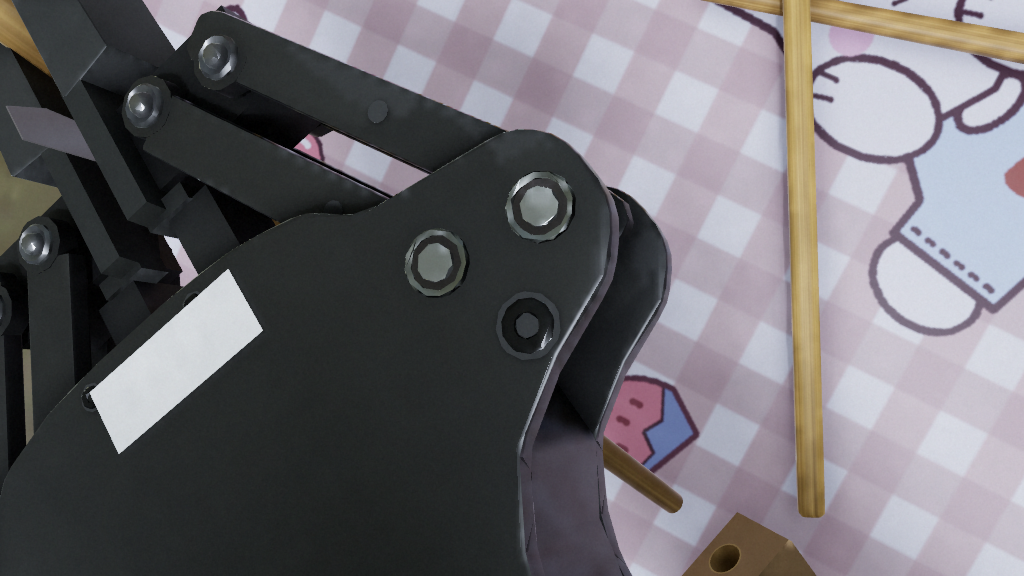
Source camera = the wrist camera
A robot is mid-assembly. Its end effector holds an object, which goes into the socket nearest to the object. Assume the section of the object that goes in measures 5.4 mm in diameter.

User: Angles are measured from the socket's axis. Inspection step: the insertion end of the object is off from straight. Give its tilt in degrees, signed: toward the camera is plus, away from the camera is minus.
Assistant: -16°
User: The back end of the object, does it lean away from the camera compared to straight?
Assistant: No
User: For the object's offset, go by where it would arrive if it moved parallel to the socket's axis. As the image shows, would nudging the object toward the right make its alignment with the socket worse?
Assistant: No
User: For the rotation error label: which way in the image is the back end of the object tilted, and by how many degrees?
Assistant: Left, 9°
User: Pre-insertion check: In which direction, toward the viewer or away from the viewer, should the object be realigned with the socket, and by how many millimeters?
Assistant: Toward the viewer, 7.1 mm
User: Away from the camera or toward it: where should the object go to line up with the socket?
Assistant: Toward it
